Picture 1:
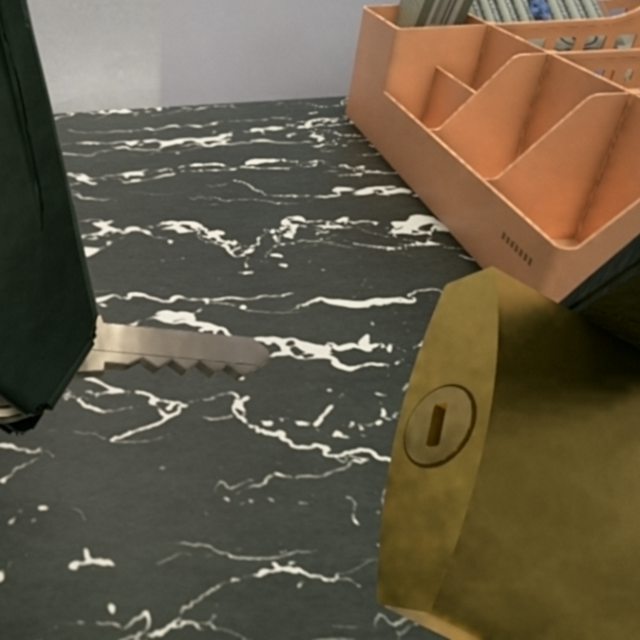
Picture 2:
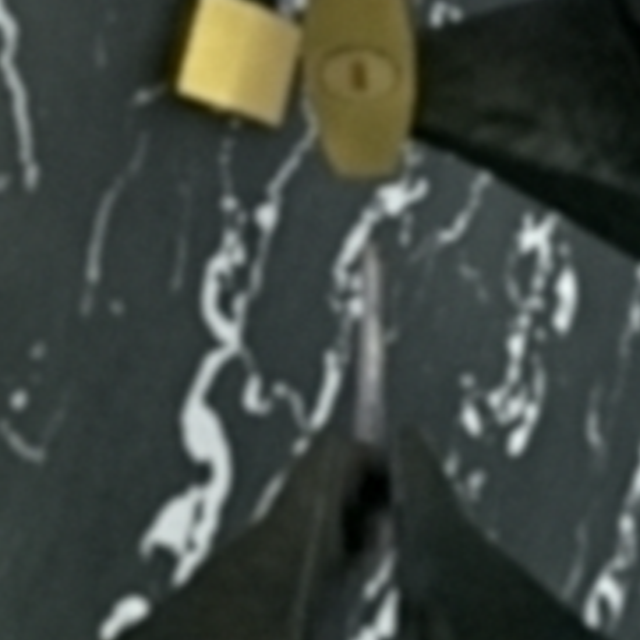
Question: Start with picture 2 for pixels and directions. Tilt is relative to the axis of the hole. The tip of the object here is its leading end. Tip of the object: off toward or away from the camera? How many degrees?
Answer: Toward, 22°
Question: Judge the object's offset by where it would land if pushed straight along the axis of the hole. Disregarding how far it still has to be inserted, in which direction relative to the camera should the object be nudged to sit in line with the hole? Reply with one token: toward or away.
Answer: toward
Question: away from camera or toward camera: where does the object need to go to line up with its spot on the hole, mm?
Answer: toward camera, 3 mm
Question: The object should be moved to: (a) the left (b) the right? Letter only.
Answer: a
